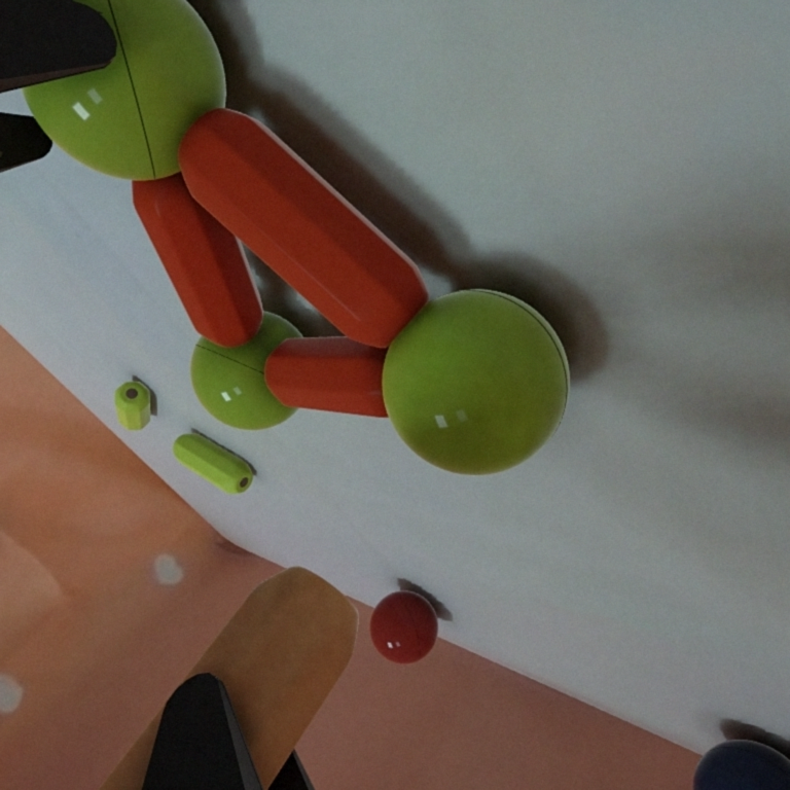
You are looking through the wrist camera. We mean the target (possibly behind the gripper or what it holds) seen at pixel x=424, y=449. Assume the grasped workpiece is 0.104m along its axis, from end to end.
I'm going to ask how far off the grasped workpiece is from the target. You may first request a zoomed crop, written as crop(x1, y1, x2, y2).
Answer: crop(270, 380, 580, 690)
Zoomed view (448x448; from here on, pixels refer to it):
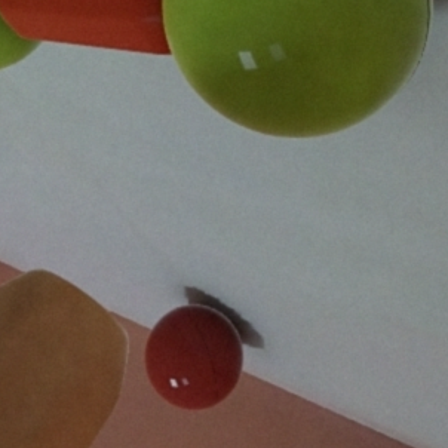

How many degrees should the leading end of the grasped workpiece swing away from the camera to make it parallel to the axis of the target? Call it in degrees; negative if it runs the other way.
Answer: -1

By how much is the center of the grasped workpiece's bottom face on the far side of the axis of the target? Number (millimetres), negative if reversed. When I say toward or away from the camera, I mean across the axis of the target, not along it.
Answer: 1.6

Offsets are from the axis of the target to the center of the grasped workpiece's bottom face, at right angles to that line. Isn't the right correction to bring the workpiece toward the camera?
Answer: Yes

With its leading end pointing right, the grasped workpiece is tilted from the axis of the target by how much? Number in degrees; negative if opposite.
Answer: -1

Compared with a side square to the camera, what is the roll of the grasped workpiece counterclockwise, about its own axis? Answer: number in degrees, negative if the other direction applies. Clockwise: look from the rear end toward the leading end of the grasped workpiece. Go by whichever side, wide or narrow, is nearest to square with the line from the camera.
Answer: 1
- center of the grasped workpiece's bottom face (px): (211,120)
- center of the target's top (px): (223,101)
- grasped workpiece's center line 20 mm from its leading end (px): (117,254)
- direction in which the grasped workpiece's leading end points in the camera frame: [0.54, -0.69, 0.48]
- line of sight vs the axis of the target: 65°
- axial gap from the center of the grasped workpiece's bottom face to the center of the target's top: 2.3 mm
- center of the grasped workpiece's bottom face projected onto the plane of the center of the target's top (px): (221,106)
